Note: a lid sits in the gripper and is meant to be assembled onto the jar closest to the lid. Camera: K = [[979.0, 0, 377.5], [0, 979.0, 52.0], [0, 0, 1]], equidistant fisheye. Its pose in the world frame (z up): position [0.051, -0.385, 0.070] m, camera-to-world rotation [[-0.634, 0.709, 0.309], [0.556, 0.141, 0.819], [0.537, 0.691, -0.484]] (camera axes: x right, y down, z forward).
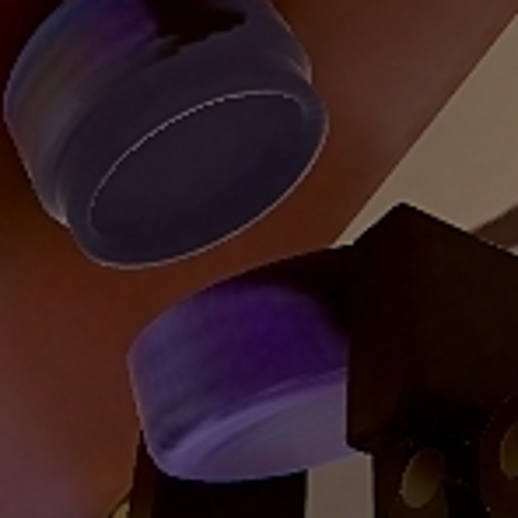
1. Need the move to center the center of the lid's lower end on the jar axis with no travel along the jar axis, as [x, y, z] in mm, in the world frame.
[0.4, -0.2, 0.0]
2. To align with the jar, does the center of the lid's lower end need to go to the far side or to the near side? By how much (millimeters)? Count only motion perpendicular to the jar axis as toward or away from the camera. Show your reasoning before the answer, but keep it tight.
Leading end at (300, 328), jar at (205, 182)
Gap along the axis ≈ 19.8 mm
Pushed straight on, it lands at (208, 180)
Its miss has a component of 0.3 px to the near side
Scale that way ≈ 4.39 px/mm
Offset = 0.3 / 4.39 = 0.1 mm
Answer: 0.1 mm to the far side
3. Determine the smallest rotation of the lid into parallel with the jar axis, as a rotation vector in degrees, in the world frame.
[-10, -10, 0]
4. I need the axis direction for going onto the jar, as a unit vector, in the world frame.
[0.00, 0.00, -1.00]
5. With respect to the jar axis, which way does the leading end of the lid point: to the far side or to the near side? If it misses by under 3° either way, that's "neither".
neither
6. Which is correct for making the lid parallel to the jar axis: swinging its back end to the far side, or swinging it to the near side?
Far side
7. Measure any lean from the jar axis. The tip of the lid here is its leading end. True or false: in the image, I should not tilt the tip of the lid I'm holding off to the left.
False
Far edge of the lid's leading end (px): (327, 373)
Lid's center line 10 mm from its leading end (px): (329, 420)
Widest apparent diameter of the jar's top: 284 px
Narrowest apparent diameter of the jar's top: 138 px
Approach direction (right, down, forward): [-0.54, -0.69, 0.48]
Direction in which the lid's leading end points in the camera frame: [-0.31, -0.77, 0.55]
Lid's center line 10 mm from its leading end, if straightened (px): (353, 410)
